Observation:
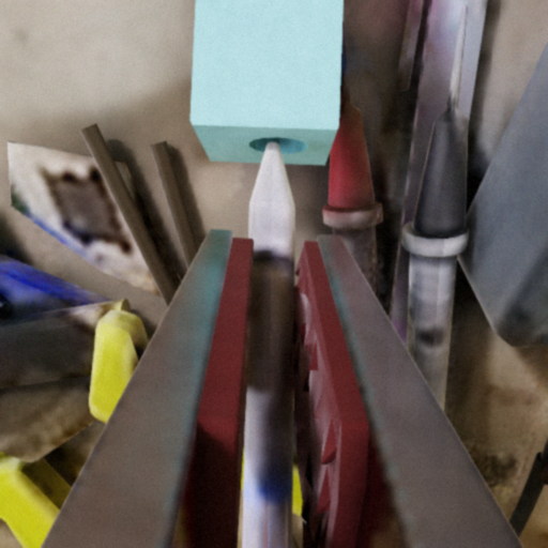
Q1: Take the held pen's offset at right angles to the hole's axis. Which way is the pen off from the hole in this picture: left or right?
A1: left

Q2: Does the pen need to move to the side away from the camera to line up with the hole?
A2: Yes

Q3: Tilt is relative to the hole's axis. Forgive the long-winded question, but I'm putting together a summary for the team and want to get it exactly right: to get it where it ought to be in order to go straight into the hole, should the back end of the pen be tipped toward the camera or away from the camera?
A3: Away
